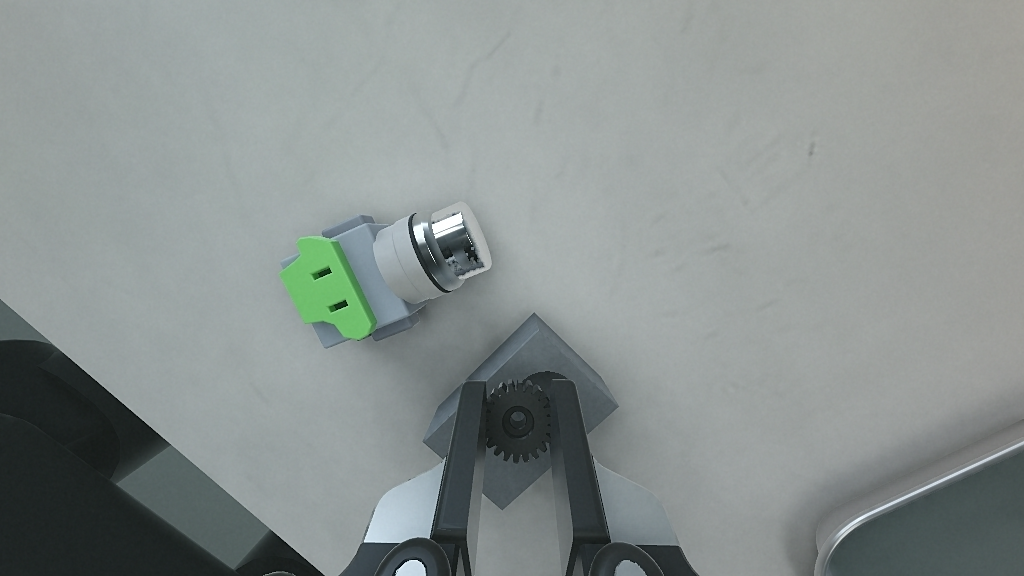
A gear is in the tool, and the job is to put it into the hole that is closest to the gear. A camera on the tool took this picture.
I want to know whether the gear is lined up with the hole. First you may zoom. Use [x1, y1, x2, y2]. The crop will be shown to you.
[390, 280, 610, 500]
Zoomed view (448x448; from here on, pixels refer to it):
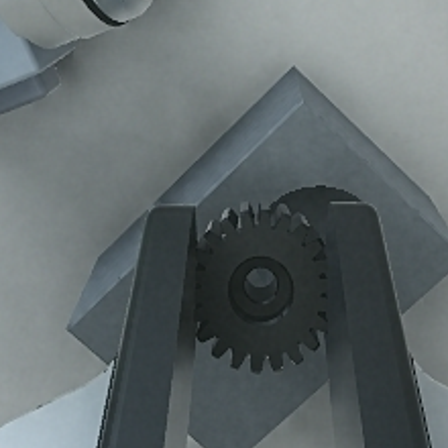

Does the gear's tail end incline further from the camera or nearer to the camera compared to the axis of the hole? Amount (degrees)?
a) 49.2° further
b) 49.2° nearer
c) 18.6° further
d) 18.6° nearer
d

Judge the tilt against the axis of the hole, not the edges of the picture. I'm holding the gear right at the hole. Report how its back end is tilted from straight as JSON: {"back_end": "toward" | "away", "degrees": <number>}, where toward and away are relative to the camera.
{"back_end": "toward", "degrees": 18.6}

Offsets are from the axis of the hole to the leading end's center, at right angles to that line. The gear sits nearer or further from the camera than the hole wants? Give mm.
Nearer, 3.8 mm.

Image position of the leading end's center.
(260, 271)

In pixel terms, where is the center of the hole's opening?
(317, 248)

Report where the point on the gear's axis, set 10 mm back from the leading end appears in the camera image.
(260, 287)

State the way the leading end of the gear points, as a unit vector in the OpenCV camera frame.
[0.01, 0.17, 0.99]

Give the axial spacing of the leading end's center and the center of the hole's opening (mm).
11.9 mm

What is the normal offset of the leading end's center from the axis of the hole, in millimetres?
10.6 mm
